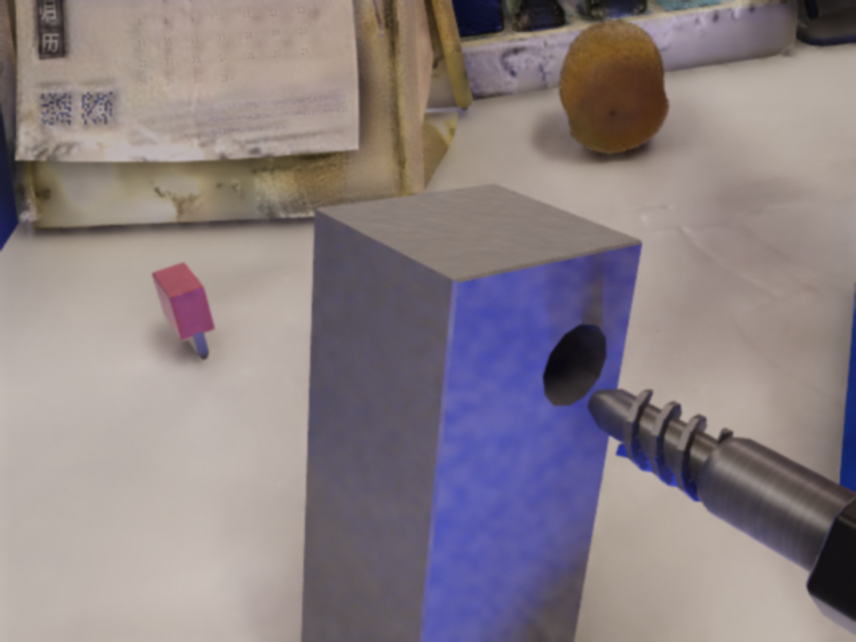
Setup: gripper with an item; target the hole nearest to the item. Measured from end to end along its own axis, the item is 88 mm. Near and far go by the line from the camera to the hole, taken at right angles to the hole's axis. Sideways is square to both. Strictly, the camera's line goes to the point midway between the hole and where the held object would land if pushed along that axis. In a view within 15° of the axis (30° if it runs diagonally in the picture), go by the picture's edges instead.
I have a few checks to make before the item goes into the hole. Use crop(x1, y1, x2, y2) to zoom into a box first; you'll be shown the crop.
crop(456, 230, 856, 630)
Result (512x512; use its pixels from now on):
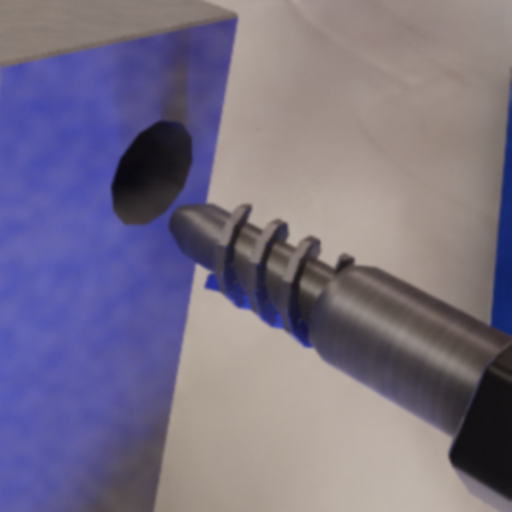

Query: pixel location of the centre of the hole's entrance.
(153, 173)

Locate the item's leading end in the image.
(177, 218)

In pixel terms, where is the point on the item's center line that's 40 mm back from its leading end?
(443, 366)

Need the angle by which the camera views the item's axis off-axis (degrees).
57°

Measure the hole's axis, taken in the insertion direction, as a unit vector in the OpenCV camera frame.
[-0.61, -0.35, 0.71]

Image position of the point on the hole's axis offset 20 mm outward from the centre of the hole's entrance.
(270, 237)

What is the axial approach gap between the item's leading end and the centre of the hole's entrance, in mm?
3.1 mm

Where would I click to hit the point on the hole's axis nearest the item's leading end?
(170, 182)

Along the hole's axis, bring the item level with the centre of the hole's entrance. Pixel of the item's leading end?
(161, 208)

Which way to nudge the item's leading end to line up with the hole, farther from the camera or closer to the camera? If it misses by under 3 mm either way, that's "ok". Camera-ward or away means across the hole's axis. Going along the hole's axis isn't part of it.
closer

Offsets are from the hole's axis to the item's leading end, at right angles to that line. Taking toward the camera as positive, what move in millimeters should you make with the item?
5.5 mm

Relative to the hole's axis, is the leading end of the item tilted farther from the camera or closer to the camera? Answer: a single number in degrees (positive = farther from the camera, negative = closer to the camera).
-2

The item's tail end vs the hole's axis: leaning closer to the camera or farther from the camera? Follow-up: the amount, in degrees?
farther, 2°
